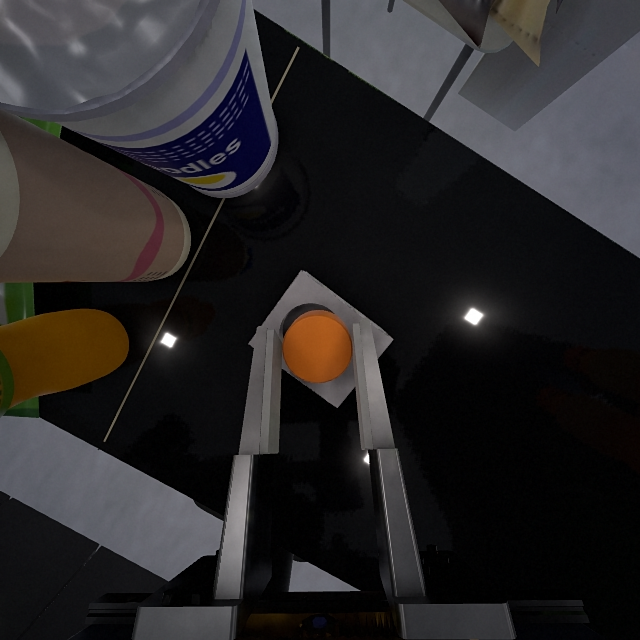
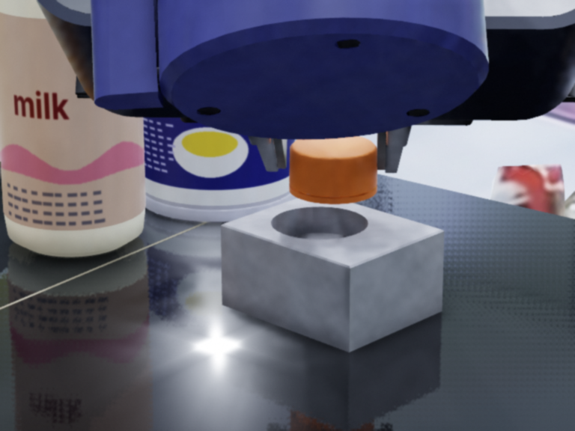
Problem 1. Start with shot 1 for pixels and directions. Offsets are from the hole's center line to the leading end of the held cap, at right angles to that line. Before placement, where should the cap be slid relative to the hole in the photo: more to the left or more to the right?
It should be slid more to the left.
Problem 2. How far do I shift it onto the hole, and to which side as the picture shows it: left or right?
5.0 mm to the left
